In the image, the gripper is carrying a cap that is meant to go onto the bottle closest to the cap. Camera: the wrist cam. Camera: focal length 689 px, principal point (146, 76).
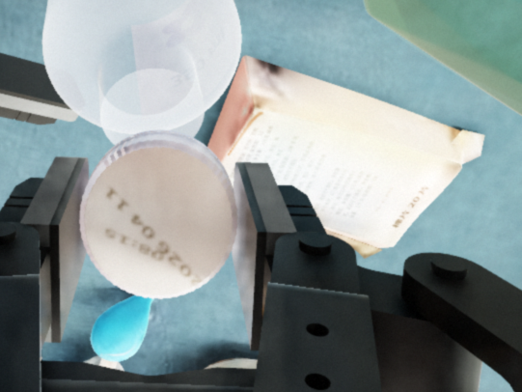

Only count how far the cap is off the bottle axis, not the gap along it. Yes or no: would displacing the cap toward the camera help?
Yes
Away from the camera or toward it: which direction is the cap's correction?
Toward the camera.
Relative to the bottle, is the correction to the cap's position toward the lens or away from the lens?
Toward the lens
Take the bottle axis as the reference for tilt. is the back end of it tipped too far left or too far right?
left
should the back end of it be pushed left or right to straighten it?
right
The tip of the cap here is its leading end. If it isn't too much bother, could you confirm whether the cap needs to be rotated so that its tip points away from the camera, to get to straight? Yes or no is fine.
No
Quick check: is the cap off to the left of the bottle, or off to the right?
It's off to the left.
